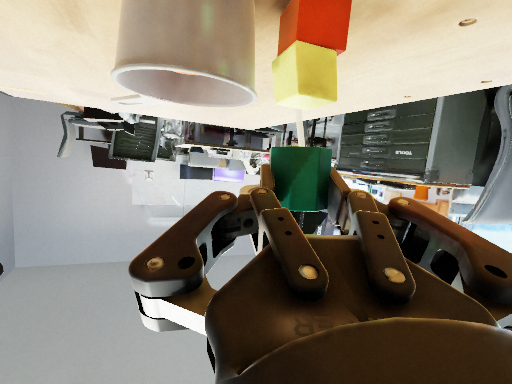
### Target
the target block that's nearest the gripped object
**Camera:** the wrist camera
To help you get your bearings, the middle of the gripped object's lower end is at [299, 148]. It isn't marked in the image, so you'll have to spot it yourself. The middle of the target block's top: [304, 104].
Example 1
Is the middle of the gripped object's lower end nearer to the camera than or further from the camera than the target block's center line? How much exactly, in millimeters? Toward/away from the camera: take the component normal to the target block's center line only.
Hard to tell from this view: probably between 11.0 mm nearer and 1.0 mm further. I'd look again from closer, or from another side.
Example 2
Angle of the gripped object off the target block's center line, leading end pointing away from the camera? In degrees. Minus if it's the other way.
1
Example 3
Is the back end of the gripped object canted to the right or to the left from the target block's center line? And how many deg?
3° right
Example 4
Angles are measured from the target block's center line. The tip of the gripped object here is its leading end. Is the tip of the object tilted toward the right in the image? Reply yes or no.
no
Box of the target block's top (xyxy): [274, 94, 338, 111]
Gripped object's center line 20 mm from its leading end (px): [298, 179]
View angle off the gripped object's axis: 86°
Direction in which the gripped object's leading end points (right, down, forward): [0.03, -0.99, -0.10]
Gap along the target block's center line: 29.5 mm
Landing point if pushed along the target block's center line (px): [304, 100]
